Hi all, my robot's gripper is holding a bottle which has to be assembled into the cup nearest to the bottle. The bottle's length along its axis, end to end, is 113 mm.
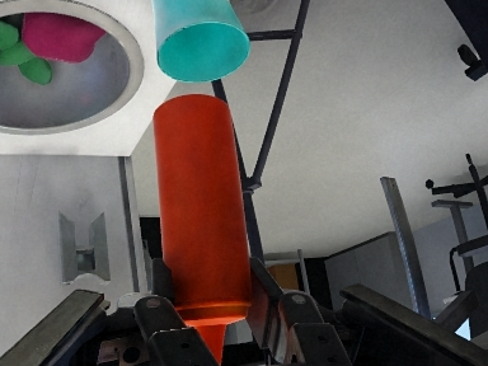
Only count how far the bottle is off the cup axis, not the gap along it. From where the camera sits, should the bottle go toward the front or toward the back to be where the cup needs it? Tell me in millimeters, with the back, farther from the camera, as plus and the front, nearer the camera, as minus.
+3.8 mm
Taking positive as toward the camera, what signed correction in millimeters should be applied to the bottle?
-3.8 mm
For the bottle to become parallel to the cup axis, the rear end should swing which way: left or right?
Right
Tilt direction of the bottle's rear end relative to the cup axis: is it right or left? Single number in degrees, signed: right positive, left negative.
-4
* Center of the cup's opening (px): (204, 54)
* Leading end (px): (191, 114)
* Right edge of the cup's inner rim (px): (248, 45)
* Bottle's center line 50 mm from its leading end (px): (202, 218)
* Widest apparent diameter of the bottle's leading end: 78 px
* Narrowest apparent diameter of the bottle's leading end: 40 px
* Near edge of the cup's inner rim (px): (197, 24)
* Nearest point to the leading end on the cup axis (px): (219, 112)
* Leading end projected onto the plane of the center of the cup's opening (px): (178, 55)
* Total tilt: 4°
